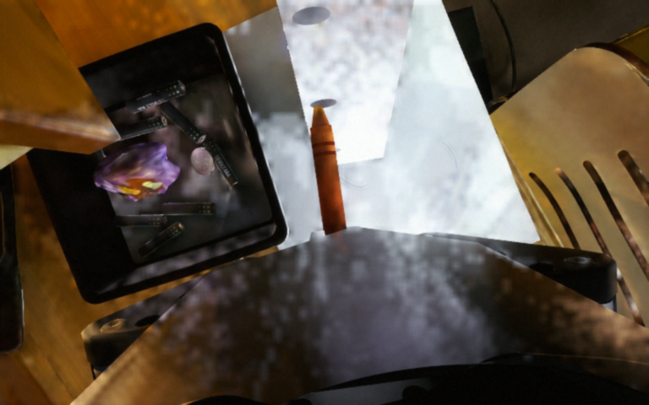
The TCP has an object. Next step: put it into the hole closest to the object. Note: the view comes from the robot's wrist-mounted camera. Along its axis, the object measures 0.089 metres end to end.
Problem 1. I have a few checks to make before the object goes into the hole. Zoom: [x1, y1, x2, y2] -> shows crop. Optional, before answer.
[240, 60, 380, 200]
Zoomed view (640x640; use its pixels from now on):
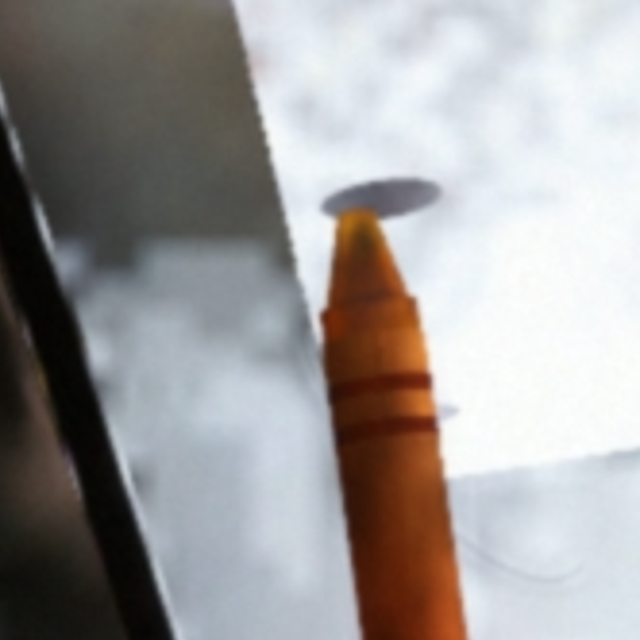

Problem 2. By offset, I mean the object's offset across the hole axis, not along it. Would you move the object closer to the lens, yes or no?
No

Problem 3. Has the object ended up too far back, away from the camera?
No

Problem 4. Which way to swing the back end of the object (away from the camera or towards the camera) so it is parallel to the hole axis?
Towards

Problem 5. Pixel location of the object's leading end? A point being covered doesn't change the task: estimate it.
(355, 211)

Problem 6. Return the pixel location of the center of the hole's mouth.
(381, 200)

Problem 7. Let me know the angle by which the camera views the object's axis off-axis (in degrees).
71°

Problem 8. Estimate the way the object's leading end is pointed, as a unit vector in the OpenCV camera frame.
[-0.14, -0.99, 0.07]

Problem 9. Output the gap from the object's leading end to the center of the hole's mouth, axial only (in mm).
3.4 mm

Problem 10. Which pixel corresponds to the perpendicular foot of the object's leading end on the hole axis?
(385, 226)

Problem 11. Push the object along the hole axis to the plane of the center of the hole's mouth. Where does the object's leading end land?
(351, 185)
